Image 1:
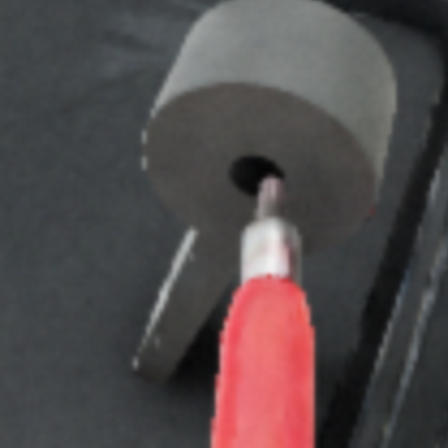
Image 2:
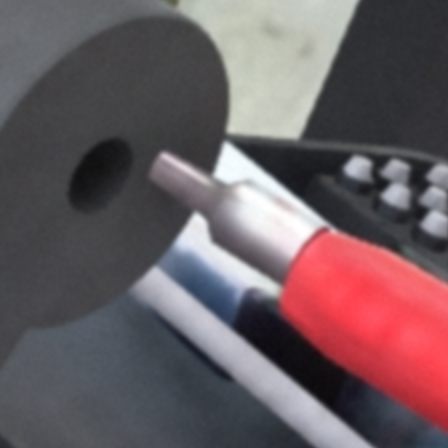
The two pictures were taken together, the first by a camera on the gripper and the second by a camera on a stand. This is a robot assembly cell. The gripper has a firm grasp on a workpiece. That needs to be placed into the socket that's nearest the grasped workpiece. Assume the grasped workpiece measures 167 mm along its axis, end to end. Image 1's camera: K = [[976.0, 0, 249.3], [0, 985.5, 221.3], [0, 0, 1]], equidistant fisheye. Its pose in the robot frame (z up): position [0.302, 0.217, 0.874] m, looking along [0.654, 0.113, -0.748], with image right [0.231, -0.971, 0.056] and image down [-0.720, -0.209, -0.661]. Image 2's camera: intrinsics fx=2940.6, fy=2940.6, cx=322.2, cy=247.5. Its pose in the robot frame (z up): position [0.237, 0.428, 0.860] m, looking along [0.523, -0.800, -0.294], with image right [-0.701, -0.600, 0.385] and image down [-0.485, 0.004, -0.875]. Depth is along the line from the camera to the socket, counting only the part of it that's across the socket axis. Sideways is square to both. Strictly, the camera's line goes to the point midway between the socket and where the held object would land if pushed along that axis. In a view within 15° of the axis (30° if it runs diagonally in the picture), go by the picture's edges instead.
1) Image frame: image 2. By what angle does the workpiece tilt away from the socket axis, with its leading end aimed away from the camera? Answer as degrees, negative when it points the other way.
-10
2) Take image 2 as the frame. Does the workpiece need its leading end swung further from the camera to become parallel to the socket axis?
Yes
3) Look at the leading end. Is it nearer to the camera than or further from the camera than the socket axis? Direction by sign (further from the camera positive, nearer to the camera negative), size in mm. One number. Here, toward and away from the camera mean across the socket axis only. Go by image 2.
1.5
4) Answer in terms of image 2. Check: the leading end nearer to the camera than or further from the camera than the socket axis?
Further
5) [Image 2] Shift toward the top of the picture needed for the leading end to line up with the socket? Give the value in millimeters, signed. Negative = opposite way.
-3.7
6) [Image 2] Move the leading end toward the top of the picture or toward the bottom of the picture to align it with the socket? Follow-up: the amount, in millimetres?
Down, 3.7 mm
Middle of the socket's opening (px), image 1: [257, 177]
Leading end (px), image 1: [273, 184]
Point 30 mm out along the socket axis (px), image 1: [196, 363]
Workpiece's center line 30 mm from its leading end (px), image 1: [266, 389]
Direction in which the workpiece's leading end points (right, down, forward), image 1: [0.04, -0.75, 0.66]
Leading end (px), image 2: [159, 166]
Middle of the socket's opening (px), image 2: [100, 175]
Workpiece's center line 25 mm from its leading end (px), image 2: [388, 302]
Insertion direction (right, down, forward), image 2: [-0.70, -0.48, 0.52]
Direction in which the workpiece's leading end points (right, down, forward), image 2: [-0.80, -0.48, 0.36]
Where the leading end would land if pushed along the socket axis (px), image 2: [132, 147]
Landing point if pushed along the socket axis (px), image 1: [278, 165]
